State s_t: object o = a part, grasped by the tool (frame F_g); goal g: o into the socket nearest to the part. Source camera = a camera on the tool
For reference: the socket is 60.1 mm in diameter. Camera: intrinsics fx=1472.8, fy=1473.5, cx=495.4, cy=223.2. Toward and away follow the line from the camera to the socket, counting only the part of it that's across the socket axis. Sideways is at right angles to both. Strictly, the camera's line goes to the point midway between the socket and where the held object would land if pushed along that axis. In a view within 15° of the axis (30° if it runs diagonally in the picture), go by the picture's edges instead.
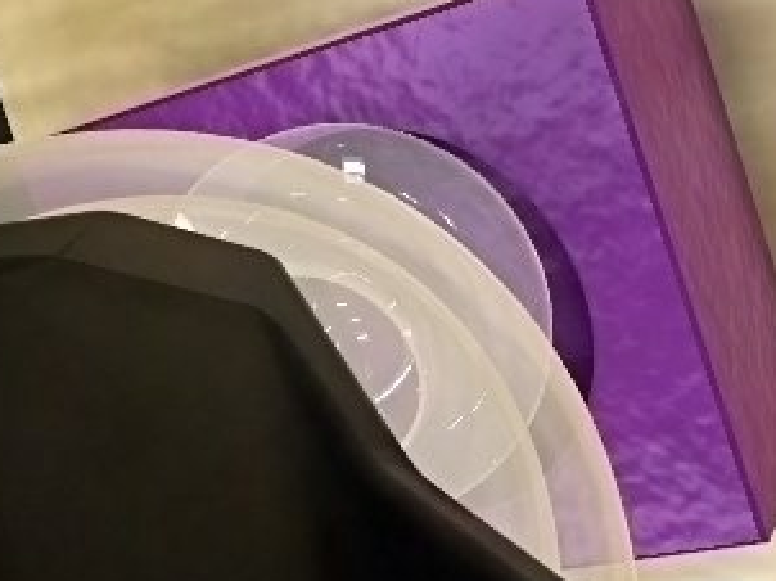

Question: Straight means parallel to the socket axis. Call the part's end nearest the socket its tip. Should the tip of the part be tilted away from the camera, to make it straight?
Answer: No
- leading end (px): [350, 322]
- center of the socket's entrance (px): [398, 328]
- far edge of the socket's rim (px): [270, 428]
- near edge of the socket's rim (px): [543, 214]
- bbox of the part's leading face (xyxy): [154, 122, 552, 511]
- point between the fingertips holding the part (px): [141, 324]
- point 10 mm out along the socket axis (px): [367, 353]
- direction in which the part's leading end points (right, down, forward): [0.11, -0.23, 0.97]
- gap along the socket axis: 8.5 mm
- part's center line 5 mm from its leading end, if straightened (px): [333, 335]
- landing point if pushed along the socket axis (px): [376, 302]
